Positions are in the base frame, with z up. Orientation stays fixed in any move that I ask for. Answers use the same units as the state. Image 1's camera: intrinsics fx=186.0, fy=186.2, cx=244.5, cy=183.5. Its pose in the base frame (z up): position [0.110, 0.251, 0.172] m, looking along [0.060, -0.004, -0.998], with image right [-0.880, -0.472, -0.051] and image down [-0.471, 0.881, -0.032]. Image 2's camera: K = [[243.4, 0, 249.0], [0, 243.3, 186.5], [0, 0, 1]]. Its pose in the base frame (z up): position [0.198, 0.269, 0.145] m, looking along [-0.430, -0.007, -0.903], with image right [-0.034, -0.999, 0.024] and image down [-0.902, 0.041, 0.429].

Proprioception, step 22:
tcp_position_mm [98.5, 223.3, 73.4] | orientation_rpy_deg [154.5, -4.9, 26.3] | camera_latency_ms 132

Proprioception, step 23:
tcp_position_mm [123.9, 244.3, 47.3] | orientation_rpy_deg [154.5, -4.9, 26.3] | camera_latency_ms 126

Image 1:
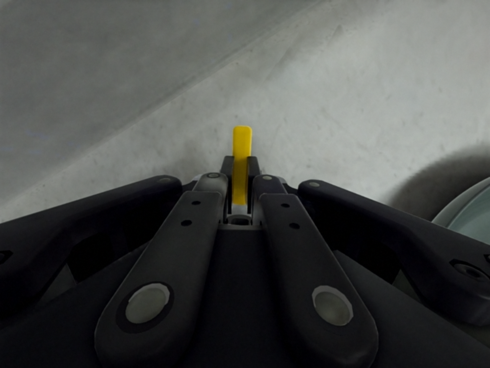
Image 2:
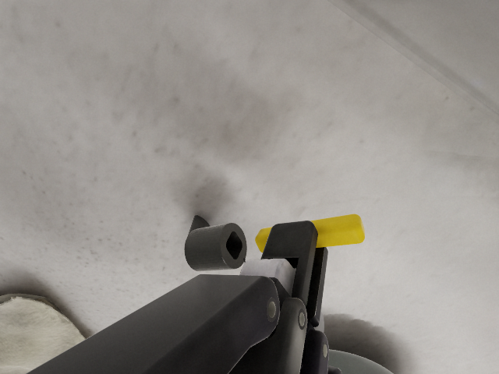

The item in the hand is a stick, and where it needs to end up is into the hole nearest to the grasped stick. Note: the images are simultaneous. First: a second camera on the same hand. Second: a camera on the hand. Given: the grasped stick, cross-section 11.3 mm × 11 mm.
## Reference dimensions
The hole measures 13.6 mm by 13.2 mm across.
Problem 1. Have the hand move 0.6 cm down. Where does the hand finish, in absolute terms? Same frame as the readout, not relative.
[123.9, 244.3, 41.3]
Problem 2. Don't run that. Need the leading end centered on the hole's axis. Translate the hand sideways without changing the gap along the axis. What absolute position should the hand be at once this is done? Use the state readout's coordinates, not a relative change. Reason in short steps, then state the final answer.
Now at [123.9, 244.3, 47.3]
Move by [-0.4, -0.1, 0.2]
x: 123.9 - 0.4 = 123.5
y: 244.3 - 0.1 = 244.2
z: 47.3 + 0.2 = 47.5
Answer: [123.5, 244.2, 47.5]
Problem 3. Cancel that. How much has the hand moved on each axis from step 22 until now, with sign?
[25.4, 21.0, -26.1]
